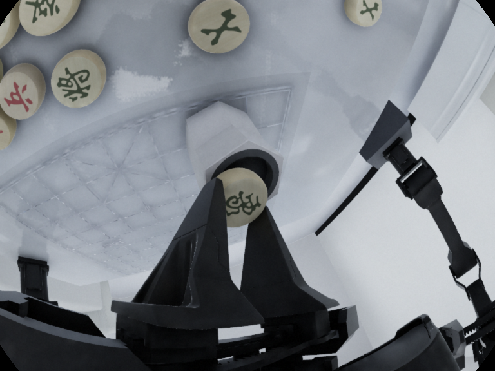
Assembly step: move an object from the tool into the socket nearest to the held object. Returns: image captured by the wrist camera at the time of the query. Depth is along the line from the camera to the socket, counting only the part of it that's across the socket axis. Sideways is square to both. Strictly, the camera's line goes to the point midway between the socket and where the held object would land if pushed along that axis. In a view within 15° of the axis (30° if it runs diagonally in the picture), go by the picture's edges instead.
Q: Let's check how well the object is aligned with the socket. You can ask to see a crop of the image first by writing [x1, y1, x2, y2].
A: [160, 130, 300, 270]
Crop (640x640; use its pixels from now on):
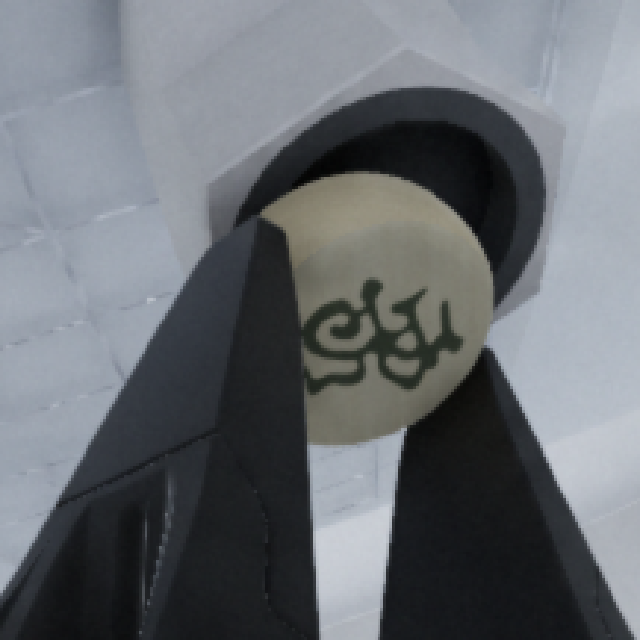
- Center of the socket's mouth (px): [394, 245]
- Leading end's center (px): [335, 287]
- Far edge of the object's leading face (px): [388, 362]
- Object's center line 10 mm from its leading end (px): [365, 327]
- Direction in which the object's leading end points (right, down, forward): [-0.43, -0.49, 0.76]
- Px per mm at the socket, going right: 7.3
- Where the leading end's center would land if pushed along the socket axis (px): [331, 280]
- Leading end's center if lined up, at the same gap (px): [399, 252]

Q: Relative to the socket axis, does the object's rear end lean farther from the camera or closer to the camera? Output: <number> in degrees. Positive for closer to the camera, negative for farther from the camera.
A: +2

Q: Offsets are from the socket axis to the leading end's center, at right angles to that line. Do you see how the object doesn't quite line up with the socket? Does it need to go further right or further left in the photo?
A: It needs to go further right.

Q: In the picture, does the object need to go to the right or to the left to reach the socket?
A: It needs to go to the right.

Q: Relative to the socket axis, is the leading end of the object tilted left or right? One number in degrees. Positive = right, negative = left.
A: -4

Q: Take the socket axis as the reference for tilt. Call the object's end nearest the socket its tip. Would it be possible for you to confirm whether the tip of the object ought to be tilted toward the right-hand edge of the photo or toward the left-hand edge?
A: It ought to be tilted toward the right-hand edge.
